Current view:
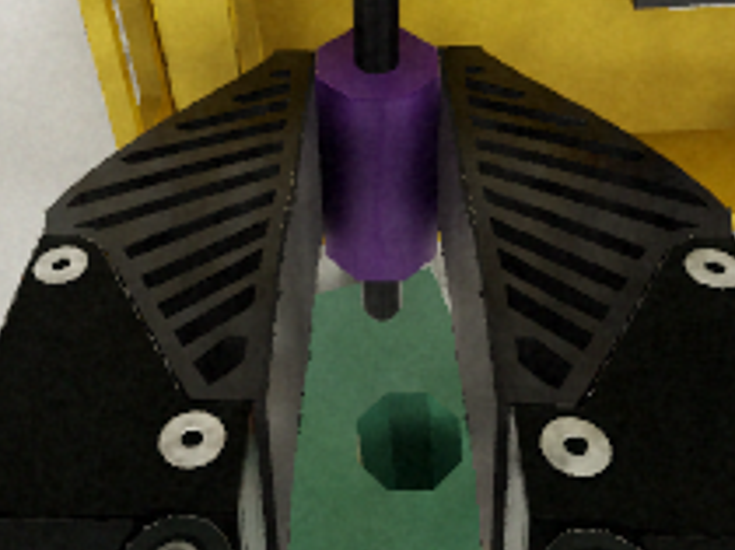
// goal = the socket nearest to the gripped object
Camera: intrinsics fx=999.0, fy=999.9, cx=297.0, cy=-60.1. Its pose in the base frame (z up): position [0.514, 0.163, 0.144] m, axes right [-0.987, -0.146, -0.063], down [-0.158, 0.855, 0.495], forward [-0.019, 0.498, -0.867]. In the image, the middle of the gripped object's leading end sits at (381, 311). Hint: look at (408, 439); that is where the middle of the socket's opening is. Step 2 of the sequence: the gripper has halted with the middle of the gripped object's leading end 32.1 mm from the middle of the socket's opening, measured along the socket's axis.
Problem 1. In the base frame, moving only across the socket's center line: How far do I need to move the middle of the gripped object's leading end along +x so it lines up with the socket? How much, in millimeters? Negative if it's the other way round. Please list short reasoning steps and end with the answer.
Move right ≈ 2.4 mm, along [-0.97, -0.25, -0.06]
Move farther from the camera ≈ 0.3 mm, along [0.06, 0.01, -1.00]
x: 2.4 × -0.97 + 0.3 × 0.06 = -2.3 mm
Answer: -2.3
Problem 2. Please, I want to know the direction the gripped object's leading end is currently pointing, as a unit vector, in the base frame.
[-0.20, 0.98, 0.01]
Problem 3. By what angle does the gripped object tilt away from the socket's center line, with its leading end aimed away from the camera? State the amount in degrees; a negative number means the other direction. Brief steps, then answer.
If it were straight, the gripped object would be seen about 40° from end-on
It's seen about 41° from end-on
Its back end leans 41 - 40 = 1° farther from the camera, so its leading end points closer to the camera
Answer: -1
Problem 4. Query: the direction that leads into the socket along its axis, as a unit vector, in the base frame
[-0.25, 0.97, 0.00]
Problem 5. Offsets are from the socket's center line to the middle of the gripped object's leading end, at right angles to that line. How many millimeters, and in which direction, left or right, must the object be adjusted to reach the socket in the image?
2.4 mm, right
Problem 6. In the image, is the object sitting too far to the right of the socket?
No
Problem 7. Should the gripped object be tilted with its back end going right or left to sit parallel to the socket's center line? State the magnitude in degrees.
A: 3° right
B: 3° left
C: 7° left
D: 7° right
B
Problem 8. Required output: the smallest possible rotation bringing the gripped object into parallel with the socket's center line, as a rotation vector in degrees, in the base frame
[-1, 0, 3]
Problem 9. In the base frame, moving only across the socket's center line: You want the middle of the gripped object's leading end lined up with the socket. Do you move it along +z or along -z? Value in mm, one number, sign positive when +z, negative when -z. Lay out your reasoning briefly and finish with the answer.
Move right ≈ 2.4 mm, along [-0.97, -0.25, -0.06]
Move farther from the camera ≈ 0.3 mm, along [0.06, 0.01, -1.00]
z: 2.4 × -0.06 + 0.3 × -1.0 = -0.4 mm
Answer: -0.4
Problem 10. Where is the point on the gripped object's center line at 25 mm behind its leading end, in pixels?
(379, 187)
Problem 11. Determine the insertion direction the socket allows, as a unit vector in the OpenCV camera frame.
[0.11, 0.87, 0.49]
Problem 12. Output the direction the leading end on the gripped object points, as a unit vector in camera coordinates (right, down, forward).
[0.05, 0.88, 0.48]
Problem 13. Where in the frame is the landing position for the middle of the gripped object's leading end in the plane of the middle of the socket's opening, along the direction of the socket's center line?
(394, 442)
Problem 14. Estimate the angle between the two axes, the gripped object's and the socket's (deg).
3
